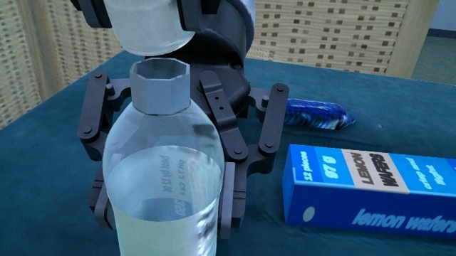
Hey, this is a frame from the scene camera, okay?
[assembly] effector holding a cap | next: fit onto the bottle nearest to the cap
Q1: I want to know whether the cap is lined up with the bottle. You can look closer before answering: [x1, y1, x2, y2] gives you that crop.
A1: [90, 0, 230, 140]
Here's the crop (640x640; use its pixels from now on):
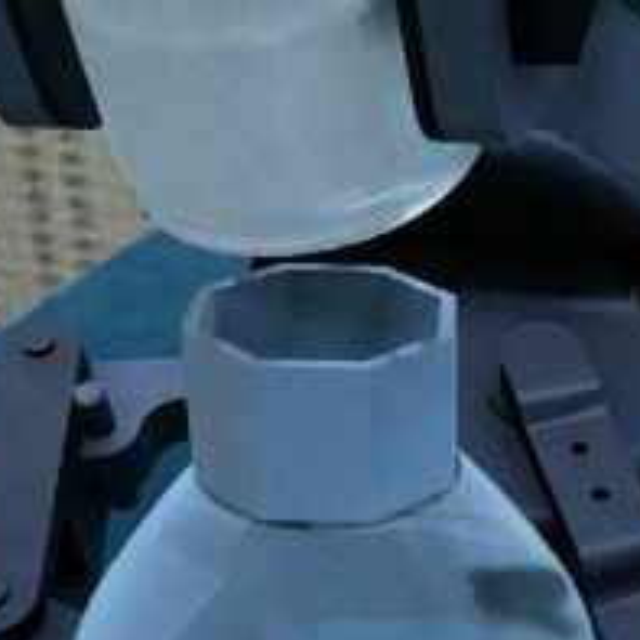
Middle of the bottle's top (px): (322, 311)
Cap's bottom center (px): (312, 150)
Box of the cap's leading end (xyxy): [138, 57, 484, 258]
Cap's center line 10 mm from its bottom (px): (281, 43)
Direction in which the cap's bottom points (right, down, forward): [0.09, 0.65, 0.75]
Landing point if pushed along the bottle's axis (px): (321, 312)
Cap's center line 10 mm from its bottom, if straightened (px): (305, 29)
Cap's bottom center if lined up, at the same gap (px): (314, 150)
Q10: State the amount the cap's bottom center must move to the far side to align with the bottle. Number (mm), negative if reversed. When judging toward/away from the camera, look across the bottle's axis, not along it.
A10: 0.2
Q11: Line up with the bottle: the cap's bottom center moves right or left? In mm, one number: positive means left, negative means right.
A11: -0.1
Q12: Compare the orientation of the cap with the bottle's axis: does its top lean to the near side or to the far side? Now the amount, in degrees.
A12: Near side, 15°
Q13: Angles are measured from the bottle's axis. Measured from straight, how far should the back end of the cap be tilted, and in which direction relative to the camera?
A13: 15°, away from the camera
